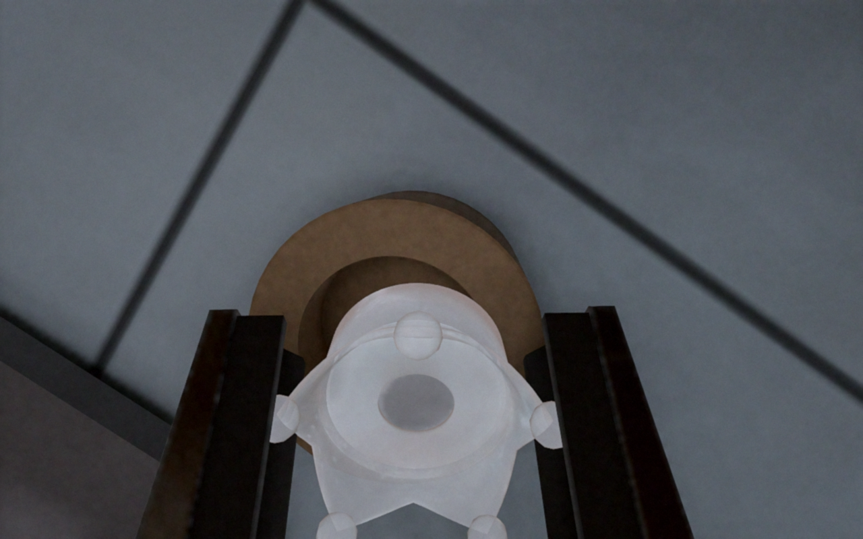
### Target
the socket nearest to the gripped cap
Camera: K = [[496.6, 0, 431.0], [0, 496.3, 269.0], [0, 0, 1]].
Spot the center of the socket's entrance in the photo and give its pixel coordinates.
(392,351)
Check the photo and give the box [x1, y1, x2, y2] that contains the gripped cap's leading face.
[331, 282, 504, 429]
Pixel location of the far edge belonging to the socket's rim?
(362,432)
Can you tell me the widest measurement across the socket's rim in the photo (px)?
194
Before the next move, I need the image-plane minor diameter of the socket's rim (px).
180
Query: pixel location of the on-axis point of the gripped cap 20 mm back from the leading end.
(415,422)
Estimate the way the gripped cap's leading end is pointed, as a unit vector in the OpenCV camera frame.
[-0.01, -0.40, 0.92]
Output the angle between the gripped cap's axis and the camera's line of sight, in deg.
34
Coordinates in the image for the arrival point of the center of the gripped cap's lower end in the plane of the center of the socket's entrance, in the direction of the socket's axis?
(419,352)
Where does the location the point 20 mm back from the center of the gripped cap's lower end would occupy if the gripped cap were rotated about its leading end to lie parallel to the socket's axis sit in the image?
(405,402)
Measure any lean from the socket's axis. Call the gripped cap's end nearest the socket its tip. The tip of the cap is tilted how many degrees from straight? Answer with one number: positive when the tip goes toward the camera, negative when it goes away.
+10°
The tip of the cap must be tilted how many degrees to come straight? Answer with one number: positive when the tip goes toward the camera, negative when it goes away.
-10°
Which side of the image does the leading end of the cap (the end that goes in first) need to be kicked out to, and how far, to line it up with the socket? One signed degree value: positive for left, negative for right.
-9°
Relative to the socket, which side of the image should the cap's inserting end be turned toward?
Right
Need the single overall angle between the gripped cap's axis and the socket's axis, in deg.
13
